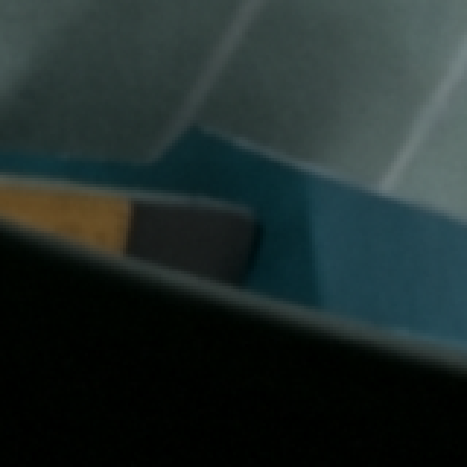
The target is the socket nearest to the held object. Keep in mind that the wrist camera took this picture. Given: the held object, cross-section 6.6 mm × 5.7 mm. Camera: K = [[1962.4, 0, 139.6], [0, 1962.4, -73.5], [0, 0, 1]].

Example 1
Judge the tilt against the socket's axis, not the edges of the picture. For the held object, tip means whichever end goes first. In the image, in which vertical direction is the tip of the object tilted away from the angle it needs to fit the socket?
Up
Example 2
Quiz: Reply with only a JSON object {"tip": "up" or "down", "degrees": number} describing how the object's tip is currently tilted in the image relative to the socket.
{"tip": "up", "degrees": 4.5}
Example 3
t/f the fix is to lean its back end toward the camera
false
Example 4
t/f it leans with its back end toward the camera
true
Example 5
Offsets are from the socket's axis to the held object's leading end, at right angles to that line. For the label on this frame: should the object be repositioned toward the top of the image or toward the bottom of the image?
Bottom
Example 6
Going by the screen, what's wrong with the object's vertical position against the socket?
It's high
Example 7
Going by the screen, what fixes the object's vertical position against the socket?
Bring it lower
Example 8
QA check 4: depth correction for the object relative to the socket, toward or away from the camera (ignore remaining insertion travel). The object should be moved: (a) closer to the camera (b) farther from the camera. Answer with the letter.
b
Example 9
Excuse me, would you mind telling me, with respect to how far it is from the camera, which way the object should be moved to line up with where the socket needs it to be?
Farther from the camera
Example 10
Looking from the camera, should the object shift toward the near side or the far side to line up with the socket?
Far side
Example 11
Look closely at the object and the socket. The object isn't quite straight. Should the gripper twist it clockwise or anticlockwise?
clockwise
